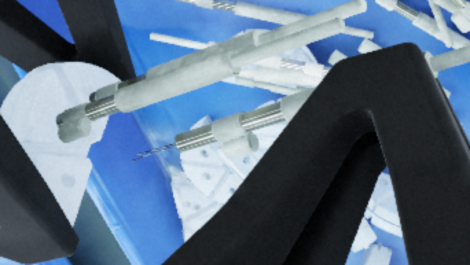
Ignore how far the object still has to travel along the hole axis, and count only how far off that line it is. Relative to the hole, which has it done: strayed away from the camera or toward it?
away
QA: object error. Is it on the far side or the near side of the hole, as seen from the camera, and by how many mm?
Far side, 1.6 mm
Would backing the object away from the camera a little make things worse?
Yes
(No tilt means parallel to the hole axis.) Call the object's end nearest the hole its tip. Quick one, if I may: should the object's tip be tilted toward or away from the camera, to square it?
Away
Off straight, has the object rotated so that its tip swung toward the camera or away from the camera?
Toward the camera
